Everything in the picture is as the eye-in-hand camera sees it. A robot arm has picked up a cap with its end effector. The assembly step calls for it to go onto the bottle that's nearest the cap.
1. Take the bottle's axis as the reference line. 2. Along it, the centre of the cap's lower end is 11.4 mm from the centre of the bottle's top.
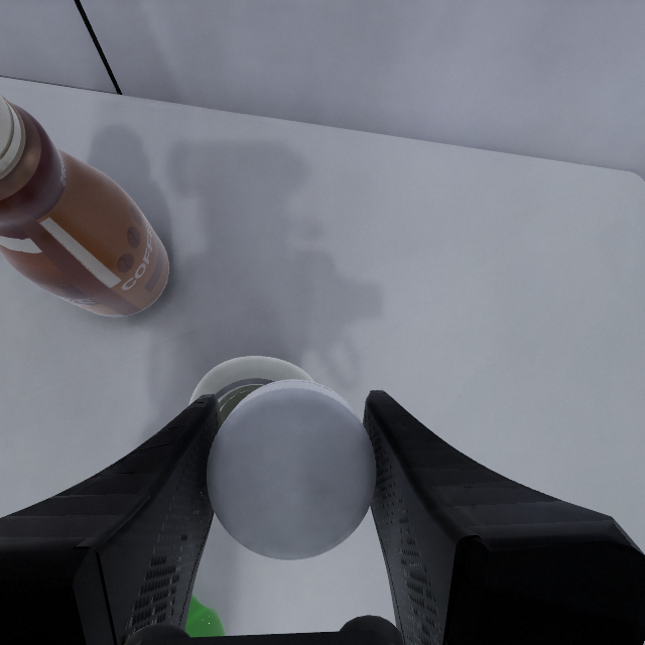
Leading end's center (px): x=293, y=454
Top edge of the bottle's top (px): x=256, y=377
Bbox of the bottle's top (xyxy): [194, 377, 313, 499]
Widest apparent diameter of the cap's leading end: 151 px
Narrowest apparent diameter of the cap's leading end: 148 px
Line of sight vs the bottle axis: 5.7 degrees
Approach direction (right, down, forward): [-0.13, 0.15, 0.98]
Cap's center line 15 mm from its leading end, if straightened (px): x=297, y=463
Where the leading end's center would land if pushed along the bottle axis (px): x=290, y=448

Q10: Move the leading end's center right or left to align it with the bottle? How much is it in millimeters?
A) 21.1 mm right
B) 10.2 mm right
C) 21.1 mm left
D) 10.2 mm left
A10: D

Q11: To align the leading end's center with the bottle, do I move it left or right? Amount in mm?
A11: Left, 10.2 mm

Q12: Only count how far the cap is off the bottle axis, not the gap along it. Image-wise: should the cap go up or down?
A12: Up

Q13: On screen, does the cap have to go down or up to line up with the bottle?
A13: Up

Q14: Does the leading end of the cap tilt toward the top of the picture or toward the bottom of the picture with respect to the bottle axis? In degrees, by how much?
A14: Up, 7.0 degrees

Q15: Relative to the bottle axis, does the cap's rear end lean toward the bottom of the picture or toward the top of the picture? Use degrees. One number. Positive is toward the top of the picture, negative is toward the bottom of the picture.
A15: -7.0
